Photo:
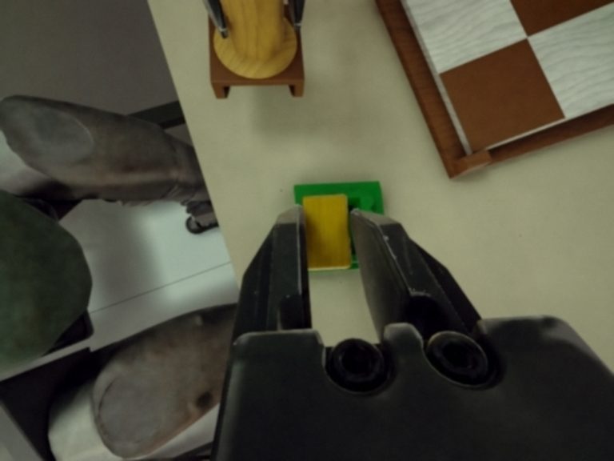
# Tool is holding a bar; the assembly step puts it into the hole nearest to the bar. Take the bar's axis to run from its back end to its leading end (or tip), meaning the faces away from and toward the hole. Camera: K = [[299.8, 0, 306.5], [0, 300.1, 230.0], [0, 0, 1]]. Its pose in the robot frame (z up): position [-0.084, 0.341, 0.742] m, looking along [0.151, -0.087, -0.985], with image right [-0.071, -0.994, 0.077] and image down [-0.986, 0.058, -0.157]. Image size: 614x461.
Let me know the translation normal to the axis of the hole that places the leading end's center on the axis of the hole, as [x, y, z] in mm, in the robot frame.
[7.2, -13.2, 0.0]
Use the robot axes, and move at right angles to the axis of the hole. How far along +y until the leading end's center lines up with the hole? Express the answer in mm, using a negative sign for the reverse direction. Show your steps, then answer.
Move right ≈ 12.7 mm, along [-0.07, -1.00, 0.00]
Move down in the image ≈ -8.1 mm, along [-1.00, 0.07, 0.00]
y: 12.7 × -1.0 + -8.1 × 0.07 = -13.3 mm
So: -13.3
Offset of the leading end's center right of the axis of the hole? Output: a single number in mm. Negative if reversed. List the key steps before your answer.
Leading end at [324, 236], hole at [345, 226]
Gap along the axis ≈ 21.0 mm
Pushed straight in, it lands at [318, 242]
Its miss has a component of 26.7 px left
Scale that way ≈ 2.11 px/mm
Offset = 26.7 / 2.11 = 12.7 mm
So: -12.7
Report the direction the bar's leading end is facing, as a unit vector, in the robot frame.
[-0.02, -0.08, -1.00]
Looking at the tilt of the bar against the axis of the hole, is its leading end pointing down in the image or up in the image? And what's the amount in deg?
Down, 1°
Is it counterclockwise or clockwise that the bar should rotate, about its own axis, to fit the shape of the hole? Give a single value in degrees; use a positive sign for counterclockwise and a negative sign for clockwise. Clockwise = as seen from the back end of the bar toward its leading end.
1
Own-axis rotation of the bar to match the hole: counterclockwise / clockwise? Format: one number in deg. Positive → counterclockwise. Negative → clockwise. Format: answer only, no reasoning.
1
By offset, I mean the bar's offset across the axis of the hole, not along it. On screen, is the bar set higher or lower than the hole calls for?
lower
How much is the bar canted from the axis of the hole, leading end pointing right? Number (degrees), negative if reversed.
5
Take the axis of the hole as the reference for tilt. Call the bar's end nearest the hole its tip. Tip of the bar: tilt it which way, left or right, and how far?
5° to the left
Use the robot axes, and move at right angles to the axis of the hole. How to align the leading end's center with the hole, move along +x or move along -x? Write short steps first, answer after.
Move right ≈ 12.7 mm, along [-0.07, -1.00, 0.00]
Move down in the image ≈ -8.1 mm, along [-1.00, 0.07, 0.00]
x: 12.7 × -0.07 + -8.1 × -1.0 = 7.2 mm
So: +x
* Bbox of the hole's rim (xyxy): [324, 196, 366, 256]
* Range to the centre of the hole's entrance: 14.3 cm
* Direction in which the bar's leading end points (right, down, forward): [0.01, 0.17, 0.99]
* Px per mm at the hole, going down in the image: 2.1
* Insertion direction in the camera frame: [-0.08, 0.16, 0.98]
